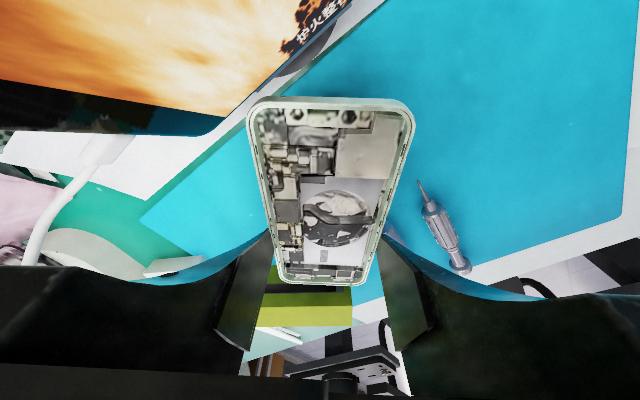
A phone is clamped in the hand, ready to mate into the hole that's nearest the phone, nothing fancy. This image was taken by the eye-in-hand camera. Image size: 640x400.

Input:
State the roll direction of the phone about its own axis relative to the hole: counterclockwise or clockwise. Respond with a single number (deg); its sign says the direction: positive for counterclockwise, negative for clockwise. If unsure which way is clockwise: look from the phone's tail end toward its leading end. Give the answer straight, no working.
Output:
-1

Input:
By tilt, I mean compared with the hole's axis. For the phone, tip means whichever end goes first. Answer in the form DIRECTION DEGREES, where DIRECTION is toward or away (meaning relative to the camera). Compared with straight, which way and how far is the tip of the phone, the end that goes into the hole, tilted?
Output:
away 7

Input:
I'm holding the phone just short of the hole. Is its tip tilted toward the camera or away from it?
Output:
Away from the camera.

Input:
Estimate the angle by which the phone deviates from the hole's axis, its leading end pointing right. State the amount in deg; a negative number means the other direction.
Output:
-4

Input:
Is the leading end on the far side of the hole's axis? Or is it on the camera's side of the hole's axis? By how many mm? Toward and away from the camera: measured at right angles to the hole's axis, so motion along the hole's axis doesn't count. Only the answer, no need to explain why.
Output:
6 mm to the camera's side

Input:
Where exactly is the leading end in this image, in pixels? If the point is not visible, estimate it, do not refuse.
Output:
x=321, y=281

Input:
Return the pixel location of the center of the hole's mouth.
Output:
x=295, y=288

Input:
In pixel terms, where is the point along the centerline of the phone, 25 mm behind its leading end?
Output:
x=322, y=265

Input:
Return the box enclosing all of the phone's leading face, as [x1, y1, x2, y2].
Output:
[287, 275, 356, 286]

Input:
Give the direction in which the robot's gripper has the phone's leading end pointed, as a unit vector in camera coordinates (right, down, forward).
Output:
[-0.02, 0.75, 0.67]

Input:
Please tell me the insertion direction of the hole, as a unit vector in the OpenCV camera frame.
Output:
[0.07, 0.81, 0.58]

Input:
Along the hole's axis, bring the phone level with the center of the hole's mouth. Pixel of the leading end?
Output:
x=322, y=288
